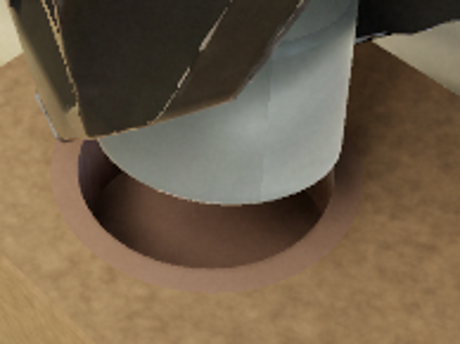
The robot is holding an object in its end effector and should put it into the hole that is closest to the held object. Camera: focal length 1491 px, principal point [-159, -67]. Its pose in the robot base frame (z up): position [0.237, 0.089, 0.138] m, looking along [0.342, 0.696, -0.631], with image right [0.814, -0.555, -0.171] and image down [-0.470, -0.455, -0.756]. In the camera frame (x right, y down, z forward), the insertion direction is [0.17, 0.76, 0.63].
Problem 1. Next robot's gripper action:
Tilt the object's back end 4 degrees left and 12 degrees to the near side, pivoting on its lower end. Move the object 1.2 mm left and 1.3 mm to the far side. Then slide it straight in.

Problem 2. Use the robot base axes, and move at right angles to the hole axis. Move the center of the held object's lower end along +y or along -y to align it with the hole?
+y

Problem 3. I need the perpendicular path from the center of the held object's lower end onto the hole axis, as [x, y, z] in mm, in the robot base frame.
[0.1, 1.8, 0.0]

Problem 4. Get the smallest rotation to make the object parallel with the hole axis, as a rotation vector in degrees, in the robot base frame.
[6, -11, 0]

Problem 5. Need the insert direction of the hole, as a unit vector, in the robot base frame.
[0.00, 0.00, -1.00]

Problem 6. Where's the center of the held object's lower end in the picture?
[215, 131]

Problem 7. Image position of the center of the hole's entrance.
[202, 167]

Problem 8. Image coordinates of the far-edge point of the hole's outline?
[201, 76]

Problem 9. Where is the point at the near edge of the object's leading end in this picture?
[219, 208]

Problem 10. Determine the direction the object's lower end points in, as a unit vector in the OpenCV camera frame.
[0.07, 0.87, 0.48]

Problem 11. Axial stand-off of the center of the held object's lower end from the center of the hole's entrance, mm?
6.5 mm

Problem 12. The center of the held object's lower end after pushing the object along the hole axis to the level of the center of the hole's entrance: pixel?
[216, 178]

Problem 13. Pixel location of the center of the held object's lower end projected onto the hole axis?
[201, 120]
